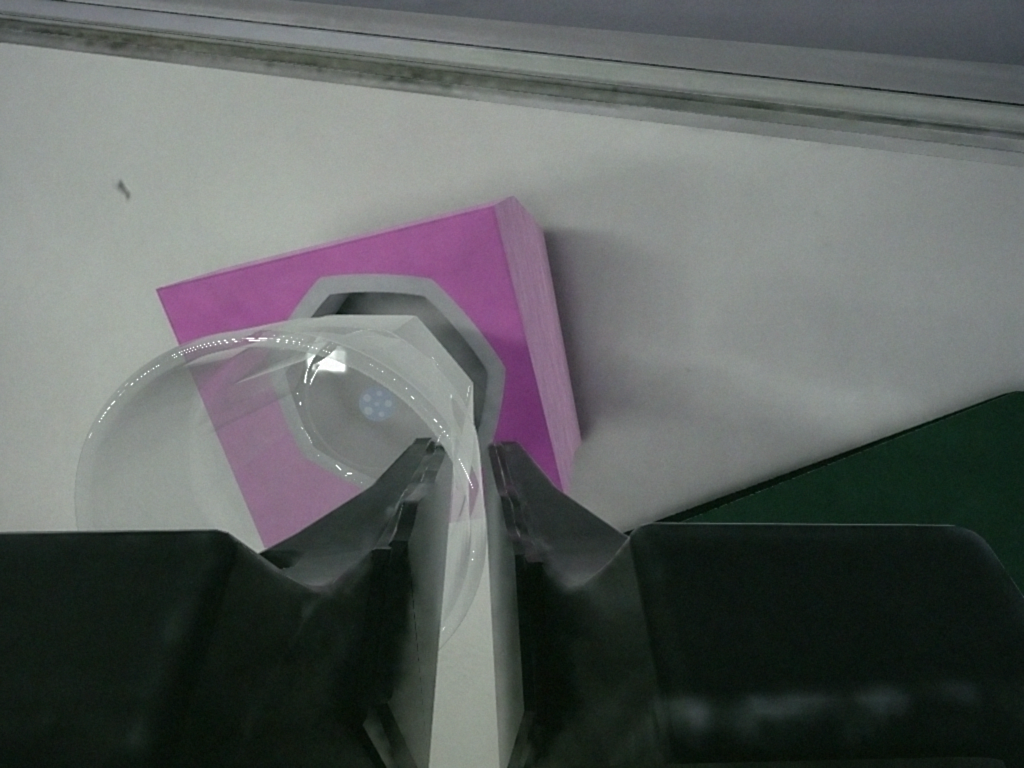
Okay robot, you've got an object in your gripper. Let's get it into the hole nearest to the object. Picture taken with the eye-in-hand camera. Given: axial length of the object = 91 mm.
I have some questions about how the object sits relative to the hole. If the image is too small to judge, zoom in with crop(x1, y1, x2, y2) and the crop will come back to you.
crop(170, 220, 630, 680)
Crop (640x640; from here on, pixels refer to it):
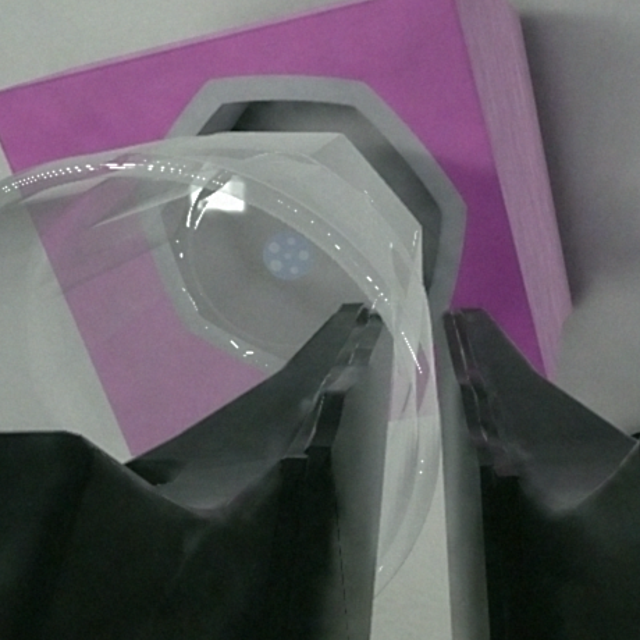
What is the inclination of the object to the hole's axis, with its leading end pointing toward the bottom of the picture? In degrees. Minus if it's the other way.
5
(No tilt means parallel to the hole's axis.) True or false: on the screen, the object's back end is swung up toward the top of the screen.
True
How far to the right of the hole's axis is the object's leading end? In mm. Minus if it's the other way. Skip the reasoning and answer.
0.4
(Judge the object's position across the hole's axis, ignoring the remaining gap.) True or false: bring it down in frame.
False
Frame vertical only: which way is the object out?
Toward the bottom
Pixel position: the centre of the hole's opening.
(299, 237)
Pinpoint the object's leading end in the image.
(289, 254)
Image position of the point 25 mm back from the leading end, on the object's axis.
(263, 288)
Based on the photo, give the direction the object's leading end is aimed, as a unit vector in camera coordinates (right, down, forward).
[0.02, -0.27, 0.96]
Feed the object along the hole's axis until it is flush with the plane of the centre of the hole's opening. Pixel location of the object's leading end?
(301, 241)
